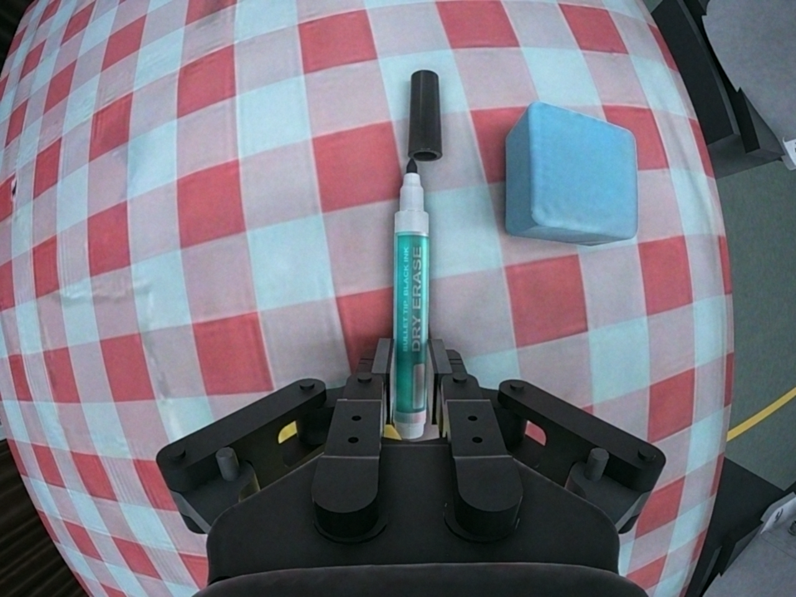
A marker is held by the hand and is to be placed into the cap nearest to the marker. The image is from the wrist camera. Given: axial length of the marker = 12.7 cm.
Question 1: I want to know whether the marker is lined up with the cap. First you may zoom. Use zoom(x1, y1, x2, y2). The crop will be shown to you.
zoom(360, 110, 460, 210)
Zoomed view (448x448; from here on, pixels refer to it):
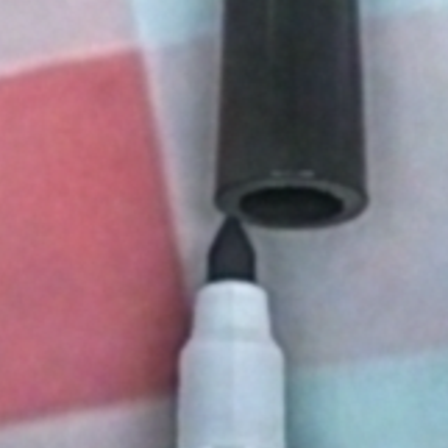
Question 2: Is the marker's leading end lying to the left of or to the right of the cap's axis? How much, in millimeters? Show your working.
Leading end at (231, 217), cap at (291, 204)
Gap along the axis ≈ 1.4 mm
Pushed straight in, it lands at (231, 204)
Its miss has a component of 59.5 px left
Scale that way ≈ 9.76 px/mm
Offset = 59.5 / 9.76 = 6.1 mm
Answer: 6.1 mm left
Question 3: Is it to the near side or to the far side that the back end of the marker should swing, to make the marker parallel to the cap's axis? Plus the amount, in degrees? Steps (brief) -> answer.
If it were straight, the marker would be seen about 70° from end-on
It's seen about 69° from end-on
Its back end leans 70 - 69 = 1° to the near side, so its leading end points to the far side
Answer: 1° to the far side
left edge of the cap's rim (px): (237, 204)
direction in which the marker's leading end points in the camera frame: [0.01, -1.00, -0.03]
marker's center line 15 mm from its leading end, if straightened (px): (230, 355)
